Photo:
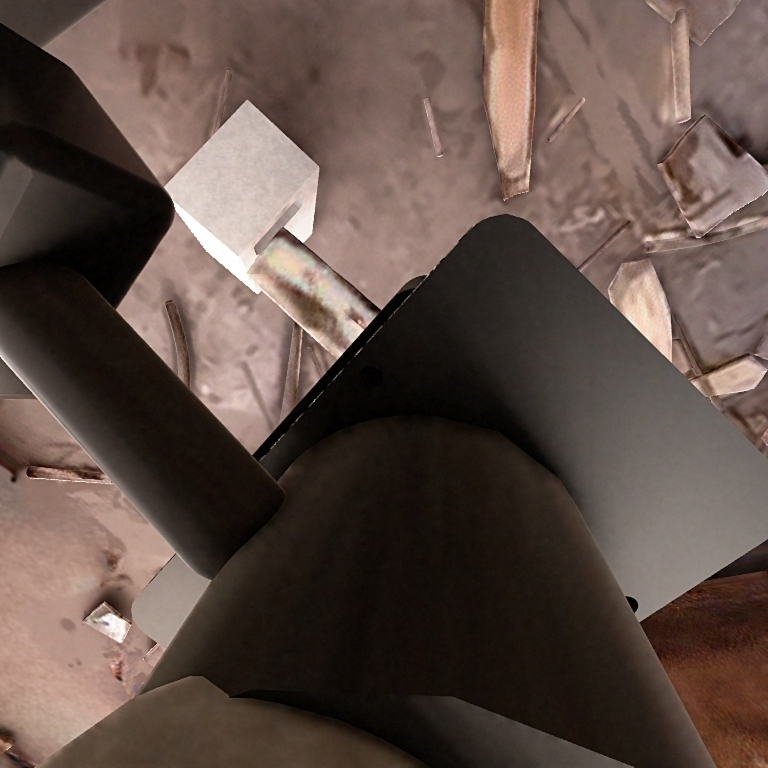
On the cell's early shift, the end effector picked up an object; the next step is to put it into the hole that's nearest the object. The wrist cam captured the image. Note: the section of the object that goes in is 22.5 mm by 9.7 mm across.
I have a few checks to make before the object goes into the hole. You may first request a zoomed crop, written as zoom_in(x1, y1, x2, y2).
zoom_in(150, 110, 410, 370)
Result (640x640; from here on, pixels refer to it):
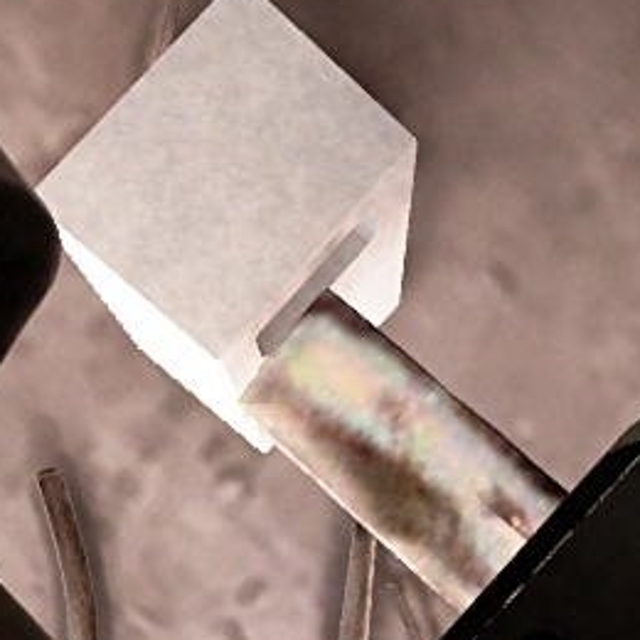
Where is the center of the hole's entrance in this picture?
[318, 284]
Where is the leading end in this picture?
[280, 347]
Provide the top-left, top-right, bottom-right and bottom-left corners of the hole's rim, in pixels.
[376, 201], [375, 236], [262, 361], [254, 337]
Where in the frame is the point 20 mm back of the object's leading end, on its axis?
[388, 439]
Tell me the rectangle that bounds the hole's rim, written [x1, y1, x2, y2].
[254, 201, 376, 361]
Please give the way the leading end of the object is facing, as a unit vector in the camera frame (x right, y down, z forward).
[-0.76, -0.65, -0.09]
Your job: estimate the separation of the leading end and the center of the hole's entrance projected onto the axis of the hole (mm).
4.0
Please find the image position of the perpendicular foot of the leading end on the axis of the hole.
[338, 303]
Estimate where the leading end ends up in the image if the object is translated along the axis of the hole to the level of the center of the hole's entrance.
[258, 327]
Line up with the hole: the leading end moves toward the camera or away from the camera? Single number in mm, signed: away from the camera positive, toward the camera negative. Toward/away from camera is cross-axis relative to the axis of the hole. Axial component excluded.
11.3
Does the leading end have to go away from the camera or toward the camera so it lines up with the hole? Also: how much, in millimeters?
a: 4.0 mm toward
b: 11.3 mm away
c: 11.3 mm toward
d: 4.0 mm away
b
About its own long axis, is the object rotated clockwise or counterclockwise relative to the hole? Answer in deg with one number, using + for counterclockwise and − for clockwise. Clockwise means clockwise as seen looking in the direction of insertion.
4
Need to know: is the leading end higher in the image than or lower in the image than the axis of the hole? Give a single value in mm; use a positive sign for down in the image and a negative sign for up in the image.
10.6
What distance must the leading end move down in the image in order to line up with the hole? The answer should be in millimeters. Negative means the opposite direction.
-10.6
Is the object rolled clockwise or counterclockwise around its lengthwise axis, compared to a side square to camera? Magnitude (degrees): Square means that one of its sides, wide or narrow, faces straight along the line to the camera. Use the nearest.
5 deg clockwise
